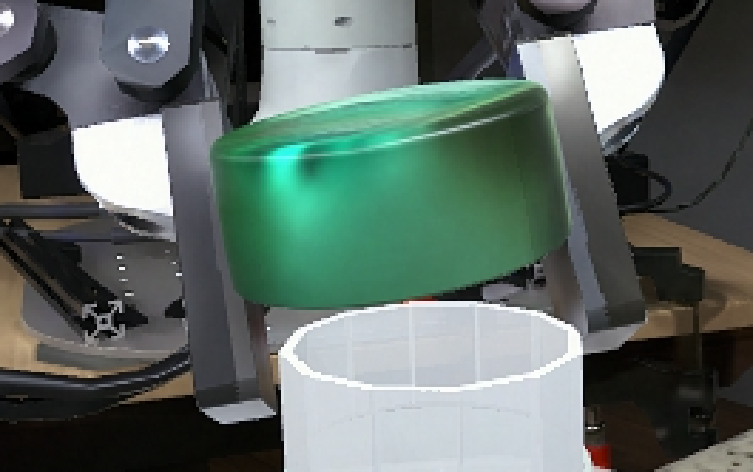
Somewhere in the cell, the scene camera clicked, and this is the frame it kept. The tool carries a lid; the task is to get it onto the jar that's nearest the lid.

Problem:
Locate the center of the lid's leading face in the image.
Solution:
(401, 252)
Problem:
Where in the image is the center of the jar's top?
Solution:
(431, 341)
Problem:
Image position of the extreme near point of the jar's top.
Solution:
(435, 391)
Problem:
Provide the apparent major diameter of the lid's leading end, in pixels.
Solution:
345 px
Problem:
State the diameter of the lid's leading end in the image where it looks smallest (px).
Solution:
86 px
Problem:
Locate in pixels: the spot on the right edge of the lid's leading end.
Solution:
(574, 223)
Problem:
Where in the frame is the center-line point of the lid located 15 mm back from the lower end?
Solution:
(379, 131)
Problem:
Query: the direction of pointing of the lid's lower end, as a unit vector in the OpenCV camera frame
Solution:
[0.17, 0.97, 0.16]
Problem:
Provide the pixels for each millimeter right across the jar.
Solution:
8.4
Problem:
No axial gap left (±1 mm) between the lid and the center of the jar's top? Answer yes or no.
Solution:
no
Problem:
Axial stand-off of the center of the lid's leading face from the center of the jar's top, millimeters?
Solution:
10.4 mm
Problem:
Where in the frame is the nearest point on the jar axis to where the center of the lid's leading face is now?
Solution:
(428, 256)
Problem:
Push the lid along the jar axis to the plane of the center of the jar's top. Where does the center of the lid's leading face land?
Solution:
(404, 336)
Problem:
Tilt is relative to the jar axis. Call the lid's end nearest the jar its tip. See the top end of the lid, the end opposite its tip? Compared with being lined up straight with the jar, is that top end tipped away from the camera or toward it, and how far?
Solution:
Toward the camera, 2 degrees.
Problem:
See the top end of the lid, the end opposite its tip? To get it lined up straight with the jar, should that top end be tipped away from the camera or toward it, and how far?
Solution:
Away from the camera, 2 degrees.
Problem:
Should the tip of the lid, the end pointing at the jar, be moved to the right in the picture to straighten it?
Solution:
No
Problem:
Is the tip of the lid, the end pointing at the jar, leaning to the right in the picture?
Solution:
Yes
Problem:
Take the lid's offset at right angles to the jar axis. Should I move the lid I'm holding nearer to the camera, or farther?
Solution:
I should move it nearer.
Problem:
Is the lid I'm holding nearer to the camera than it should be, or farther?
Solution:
It's farther than it should be.
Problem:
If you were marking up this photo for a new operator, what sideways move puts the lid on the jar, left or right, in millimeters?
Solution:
Right, 3.2 mm
